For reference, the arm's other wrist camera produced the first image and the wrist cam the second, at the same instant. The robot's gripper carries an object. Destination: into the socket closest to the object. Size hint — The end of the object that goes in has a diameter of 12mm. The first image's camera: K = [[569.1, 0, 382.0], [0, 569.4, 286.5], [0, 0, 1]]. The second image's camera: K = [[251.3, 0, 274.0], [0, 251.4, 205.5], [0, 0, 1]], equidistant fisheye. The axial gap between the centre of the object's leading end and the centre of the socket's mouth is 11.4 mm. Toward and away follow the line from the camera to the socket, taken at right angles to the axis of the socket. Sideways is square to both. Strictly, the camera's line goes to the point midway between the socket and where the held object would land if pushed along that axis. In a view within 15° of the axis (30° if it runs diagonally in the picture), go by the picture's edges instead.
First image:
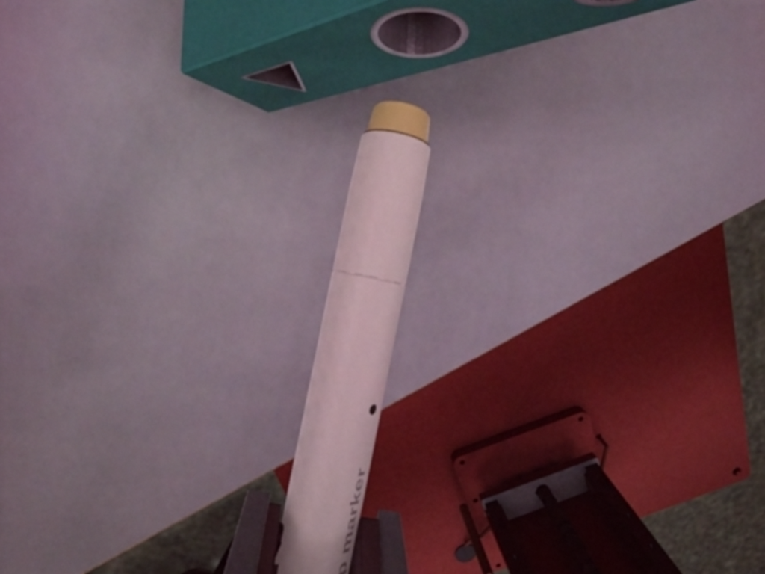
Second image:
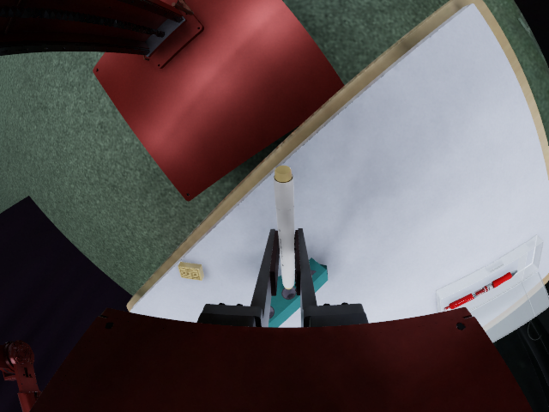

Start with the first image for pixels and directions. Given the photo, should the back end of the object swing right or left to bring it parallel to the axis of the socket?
Right

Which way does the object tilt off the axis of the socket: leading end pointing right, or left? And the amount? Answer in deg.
10° right

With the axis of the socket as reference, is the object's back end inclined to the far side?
Yes

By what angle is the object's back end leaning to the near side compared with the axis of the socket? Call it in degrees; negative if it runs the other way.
-2

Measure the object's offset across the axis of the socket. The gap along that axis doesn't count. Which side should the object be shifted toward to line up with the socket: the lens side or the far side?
the lens side

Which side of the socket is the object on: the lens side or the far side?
the far side

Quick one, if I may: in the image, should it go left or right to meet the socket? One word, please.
right

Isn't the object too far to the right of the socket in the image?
No
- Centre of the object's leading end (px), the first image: [402, 111]
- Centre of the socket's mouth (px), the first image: [419, 34]
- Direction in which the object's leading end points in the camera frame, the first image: [0.19, -0.98, 0.02]
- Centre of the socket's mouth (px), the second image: [288, 292]
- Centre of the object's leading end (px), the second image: [288, 285]
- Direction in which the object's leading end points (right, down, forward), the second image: [0.07, 0.70, 0.71]
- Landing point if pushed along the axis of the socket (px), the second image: [290, 289]
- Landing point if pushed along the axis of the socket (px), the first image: [403, 44]

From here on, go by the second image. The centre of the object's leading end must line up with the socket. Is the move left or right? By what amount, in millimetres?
3 mm left
